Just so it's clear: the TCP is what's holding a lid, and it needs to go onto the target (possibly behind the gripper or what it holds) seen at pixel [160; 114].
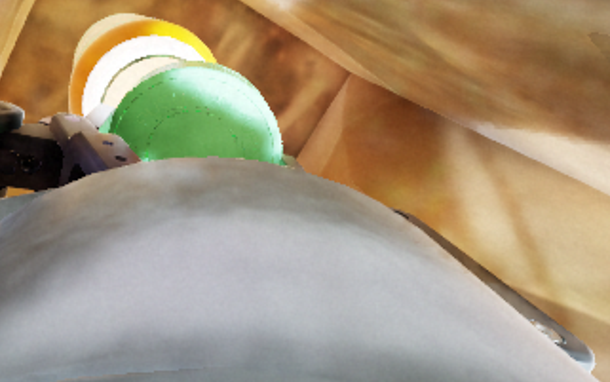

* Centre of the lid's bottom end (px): (192, 141)
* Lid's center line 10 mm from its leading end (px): (192, 149)
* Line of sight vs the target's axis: 17°

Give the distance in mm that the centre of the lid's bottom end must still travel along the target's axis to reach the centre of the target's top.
Hard to tell from this far: about 15 to 37 mm. A closer look would settle it.
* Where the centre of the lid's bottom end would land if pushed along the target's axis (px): (177, 121)

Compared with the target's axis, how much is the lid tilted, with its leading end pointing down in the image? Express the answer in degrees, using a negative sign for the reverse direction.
-1

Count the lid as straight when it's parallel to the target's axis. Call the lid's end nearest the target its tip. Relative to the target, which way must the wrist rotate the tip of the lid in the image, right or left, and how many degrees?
Left, 14 degrees

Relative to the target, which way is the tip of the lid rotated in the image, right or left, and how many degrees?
Right, 14 degrees

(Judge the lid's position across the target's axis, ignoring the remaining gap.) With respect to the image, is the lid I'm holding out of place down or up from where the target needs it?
down

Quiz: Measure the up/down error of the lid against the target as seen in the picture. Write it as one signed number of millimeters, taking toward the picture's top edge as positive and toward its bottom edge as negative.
-4 mm

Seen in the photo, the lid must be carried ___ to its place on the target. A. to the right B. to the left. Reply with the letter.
B

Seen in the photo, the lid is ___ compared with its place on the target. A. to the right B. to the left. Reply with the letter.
A
